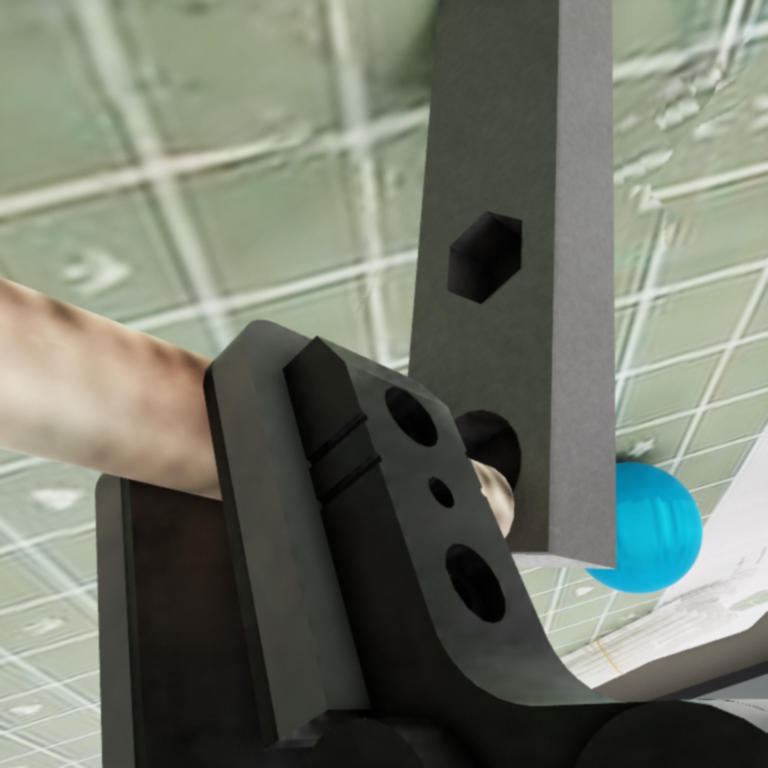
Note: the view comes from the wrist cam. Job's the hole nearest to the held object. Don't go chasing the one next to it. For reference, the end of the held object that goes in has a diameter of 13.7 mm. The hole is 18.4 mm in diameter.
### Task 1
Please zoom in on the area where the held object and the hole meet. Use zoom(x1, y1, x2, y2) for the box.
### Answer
zoom(280, 348, 700, 768)
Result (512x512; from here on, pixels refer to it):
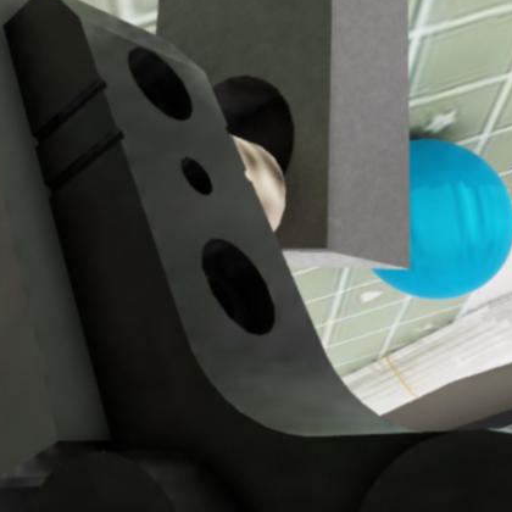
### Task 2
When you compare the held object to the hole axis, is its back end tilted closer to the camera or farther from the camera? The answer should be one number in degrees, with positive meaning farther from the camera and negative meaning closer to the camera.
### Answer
0
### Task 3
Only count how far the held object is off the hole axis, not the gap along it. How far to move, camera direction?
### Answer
8 mm away from the camera.
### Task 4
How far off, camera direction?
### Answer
8 mm too close to the camera.
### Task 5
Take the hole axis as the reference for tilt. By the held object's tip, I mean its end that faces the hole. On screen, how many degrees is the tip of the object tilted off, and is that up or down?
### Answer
2°, down
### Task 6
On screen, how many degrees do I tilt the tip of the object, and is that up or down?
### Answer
2°, up
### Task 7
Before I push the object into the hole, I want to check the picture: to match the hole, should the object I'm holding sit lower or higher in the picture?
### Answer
higher
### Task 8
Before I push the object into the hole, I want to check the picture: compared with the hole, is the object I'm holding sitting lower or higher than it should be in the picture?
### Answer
lower
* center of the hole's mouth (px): (234, 143)
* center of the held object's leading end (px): (240, 199)
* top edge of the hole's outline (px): (253, 75)
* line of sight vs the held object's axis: 38°
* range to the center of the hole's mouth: 12.0 cm
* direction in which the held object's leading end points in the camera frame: [0.68, 0.30, 0.67]
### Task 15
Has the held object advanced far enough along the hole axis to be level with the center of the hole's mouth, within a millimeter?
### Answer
no
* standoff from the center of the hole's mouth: 6 mm
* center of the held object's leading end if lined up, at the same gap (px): (206, 133)
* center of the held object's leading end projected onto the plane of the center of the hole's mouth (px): (270, 207)
